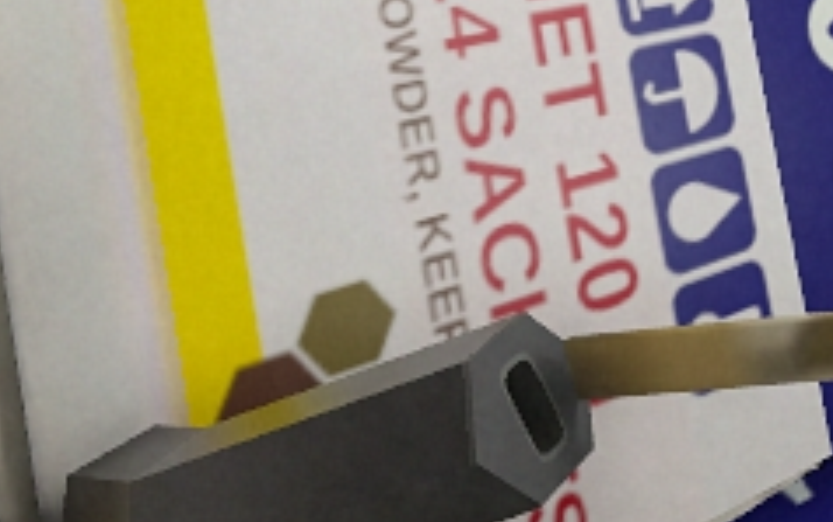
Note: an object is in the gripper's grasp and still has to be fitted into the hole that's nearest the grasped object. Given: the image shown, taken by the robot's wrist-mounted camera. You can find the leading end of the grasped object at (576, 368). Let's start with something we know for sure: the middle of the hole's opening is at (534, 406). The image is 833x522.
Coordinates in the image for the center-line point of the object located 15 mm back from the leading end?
(713, 356)
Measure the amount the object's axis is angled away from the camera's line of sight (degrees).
51°
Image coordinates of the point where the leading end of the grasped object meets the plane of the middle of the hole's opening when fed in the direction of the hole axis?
(556, 375)
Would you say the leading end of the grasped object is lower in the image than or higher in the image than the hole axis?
higher
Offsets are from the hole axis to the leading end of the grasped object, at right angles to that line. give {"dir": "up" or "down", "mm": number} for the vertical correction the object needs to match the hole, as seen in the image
{"dir": "down", "mm": 2.0}
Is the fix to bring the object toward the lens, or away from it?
Toward the lens, 3.8 mm.
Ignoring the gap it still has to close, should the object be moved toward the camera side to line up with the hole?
Yes
